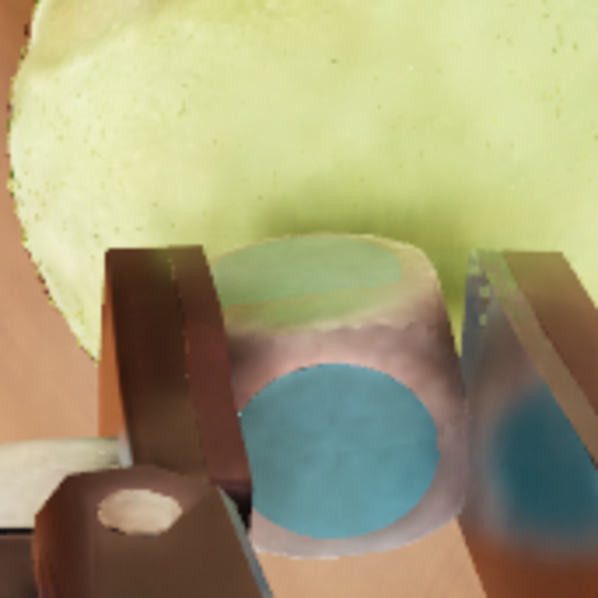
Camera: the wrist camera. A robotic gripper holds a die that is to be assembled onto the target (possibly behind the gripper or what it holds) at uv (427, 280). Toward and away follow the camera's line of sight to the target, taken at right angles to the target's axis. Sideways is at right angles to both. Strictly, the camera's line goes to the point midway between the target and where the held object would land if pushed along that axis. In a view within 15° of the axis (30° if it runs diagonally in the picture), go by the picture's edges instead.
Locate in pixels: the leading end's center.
(303, 336)
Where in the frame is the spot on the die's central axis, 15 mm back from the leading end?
(331, 410)
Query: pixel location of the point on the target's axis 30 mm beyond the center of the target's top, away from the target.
(521, 476)
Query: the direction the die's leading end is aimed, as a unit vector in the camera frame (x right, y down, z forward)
[0.02, -0.25, 0.97]
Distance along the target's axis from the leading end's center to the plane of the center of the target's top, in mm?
1.2 mm
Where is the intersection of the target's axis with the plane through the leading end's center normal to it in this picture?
(430, 287)
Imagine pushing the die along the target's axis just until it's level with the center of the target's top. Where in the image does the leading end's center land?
(301, 330)
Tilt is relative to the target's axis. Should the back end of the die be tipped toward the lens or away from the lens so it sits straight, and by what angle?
Away from the lens, 6°
